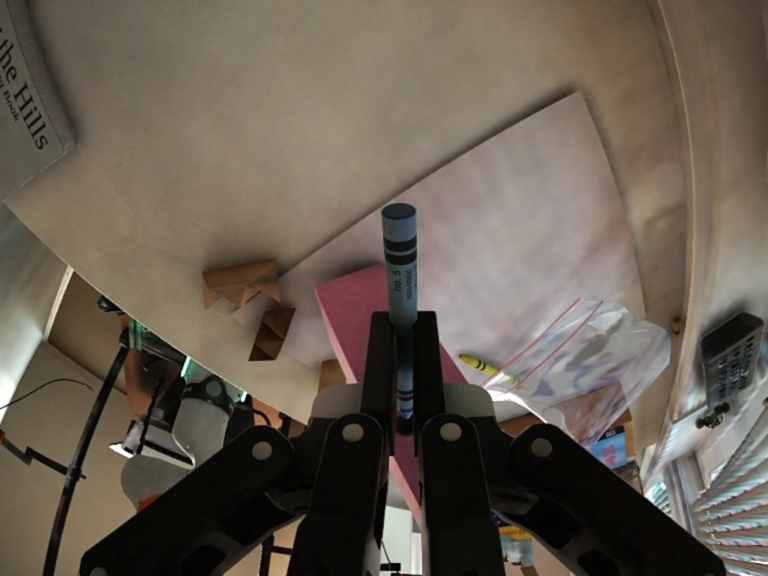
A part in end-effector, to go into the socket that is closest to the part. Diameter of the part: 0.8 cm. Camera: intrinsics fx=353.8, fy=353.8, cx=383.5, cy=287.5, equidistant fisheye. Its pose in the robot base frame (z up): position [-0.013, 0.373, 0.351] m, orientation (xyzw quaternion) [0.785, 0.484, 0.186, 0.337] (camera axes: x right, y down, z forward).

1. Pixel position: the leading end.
(406, 416)

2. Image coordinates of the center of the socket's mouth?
(406, 424)

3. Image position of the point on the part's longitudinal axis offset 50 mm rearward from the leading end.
(403, 334)

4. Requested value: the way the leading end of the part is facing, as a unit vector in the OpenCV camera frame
[0.06, 0.77, 0.64]

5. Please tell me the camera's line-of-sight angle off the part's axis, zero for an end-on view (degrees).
29 deg

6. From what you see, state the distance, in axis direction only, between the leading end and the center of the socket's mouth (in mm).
9.4 mm

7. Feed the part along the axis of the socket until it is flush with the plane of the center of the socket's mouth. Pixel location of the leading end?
(406, 425)

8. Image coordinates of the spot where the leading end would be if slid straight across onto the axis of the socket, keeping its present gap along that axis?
(406, 416)

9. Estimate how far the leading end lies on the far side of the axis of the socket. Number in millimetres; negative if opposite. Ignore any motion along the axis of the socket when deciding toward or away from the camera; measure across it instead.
-0.2

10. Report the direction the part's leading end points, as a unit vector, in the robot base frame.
[0.91, -0.40, 0.09]

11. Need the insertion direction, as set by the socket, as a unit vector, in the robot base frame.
[0.92, -0.40, 0.00]

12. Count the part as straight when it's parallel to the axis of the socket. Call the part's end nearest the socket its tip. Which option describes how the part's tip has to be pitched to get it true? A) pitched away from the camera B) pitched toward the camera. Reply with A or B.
A
